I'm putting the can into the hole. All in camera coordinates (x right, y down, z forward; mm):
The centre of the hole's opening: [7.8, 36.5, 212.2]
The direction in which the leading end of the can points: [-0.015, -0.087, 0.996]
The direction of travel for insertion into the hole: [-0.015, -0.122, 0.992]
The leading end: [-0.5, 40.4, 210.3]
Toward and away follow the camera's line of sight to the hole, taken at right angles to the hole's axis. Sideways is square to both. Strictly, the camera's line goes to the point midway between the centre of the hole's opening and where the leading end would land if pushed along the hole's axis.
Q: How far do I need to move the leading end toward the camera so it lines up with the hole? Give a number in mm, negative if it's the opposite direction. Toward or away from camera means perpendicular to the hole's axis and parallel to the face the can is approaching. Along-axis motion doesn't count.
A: 2.8

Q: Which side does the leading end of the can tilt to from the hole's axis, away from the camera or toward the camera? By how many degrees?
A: away, 2°

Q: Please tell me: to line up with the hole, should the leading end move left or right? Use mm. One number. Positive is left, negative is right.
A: -8.7
